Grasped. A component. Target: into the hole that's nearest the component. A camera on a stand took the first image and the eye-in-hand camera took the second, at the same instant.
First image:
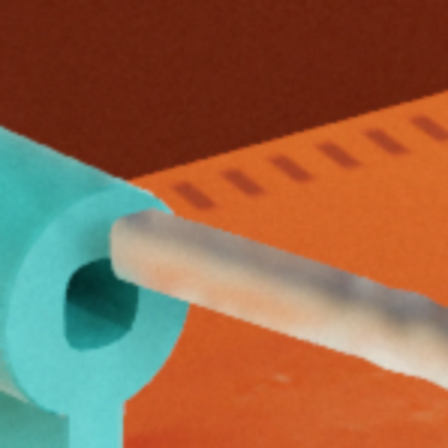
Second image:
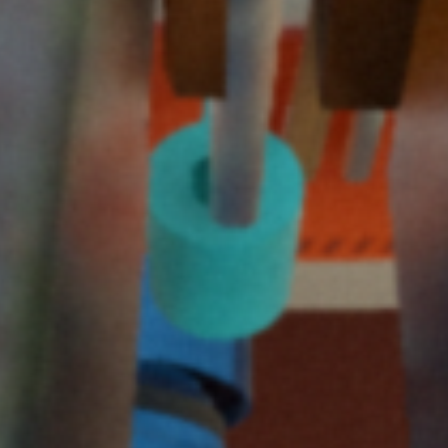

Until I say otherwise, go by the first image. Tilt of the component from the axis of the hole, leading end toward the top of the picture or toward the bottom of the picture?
down
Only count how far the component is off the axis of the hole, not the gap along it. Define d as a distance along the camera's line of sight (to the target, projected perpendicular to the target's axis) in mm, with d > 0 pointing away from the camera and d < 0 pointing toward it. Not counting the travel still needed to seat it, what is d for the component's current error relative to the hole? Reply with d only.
-4.8
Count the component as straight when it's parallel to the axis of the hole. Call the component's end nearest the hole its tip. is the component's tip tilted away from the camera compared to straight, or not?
yes
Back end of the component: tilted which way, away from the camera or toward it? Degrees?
Toward the camera, 3°
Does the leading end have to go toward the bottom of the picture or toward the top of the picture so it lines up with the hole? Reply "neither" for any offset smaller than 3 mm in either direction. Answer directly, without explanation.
down
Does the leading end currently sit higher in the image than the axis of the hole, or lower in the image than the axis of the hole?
higher
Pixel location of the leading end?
(132, 242)
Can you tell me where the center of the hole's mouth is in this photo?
(100, 303)
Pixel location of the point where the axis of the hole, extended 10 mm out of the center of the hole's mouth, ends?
(184, 341)
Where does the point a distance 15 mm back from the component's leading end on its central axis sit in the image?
(260, 284)
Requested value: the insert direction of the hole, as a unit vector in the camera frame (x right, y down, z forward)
[-0.68, -0.29, 0.67]
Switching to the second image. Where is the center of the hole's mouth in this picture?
(223, 181)
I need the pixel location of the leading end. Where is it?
(234, 209)
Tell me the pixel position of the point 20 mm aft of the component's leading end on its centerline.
(239, 129)
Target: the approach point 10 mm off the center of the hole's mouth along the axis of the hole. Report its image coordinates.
(224, 137)
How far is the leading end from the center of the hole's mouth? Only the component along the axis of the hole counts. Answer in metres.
0.0054 m
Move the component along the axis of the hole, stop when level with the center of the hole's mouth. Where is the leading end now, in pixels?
(233, 231)
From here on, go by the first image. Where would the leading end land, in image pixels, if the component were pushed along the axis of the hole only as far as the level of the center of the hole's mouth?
(87, 221)
